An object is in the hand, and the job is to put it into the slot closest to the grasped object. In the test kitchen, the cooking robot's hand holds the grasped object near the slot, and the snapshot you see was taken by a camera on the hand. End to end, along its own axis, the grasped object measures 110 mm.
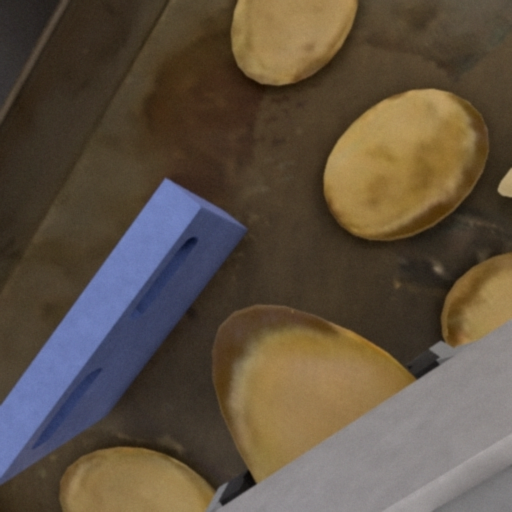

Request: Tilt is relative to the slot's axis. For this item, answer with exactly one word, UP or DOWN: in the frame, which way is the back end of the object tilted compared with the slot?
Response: DOWN
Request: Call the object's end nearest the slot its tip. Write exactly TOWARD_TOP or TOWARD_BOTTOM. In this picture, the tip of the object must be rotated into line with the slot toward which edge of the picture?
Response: TOWARD_BOTTOM
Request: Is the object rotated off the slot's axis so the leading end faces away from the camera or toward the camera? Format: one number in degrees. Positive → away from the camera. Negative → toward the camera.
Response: 2
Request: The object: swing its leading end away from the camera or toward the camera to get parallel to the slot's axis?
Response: Toward
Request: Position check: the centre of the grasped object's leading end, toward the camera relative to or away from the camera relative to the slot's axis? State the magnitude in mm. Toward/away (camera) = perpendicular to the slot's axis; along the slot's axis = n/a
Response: Toward, 8.8 mm
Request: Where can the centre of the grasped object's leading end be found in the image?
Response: [227, 319]
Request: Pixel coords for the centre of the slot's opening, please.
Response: [163, 278]
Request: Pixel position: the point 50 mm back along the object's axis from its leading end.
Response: [319, 422]
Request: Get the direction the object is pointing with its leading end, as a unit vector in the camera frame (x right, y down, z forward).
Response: [-0.68, -0.70, 0.23]
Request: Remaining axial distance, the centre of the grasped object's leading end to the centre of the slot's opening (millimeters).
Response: 33.1 mm
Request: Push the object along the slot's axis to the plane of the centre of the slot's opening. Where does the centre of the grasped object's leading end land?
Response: [165, 266]
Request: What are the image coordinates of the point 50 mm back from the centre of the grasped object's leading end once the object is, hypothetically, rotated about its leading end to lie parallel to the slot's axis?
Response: [331, 407]
